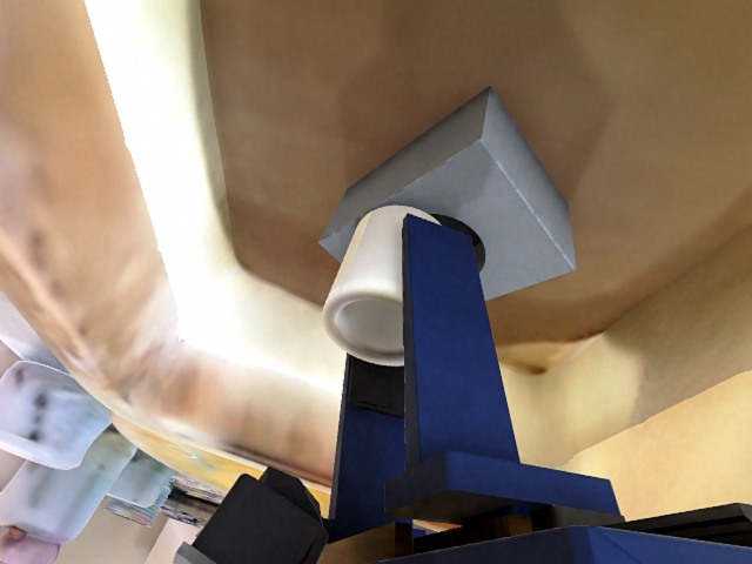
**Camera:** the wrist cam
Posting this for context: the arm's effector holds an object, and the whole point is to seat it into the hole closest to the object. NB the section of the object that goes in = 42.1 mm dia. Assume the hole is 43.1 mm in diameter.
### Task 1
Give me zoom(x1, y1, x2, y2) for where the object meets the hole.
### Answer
zoom(240, 70, 530, 360)
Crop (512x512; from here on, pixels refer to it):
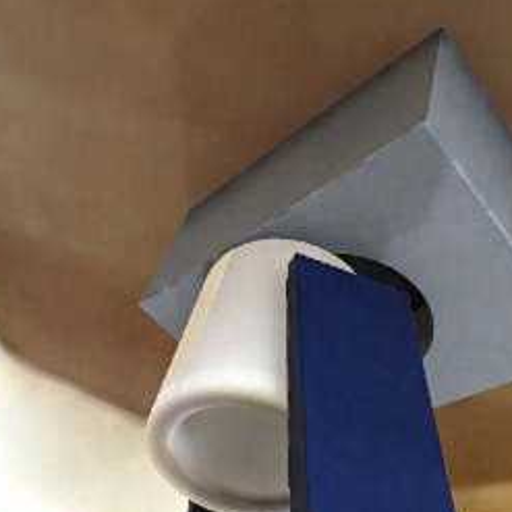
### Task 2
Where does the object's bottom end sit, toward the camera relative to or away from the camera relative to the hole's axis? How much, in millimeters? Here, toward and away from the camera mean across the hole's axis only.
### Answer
Toward, 1.2 mm
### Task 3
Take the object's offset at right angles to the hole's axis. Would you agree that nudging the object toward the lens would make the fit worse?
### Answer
Yes
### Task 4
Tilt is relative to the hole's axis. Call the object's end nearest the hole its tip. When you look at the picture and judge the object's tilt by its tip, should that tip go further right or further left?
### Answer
The tip should go further right.
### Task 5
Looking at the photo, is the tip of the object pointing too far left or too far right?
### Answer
It's pointing too far left.
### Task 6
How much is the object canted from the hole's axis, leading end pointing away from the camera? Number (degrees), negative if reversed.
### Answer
+2
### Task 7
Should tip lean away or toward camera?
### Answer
toward
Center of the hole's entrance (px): (343, 325)
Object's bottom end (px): (286, 309)
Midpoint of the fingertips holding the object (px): (293, 357)
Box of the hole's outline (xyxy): [258, 254, 433, 386]
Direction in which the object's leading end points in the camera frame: [0.22, -0.70, 0.69]
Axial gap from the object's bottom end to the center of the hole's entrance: 1.0 mm
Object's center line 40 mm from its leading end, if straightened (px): (246, 435)
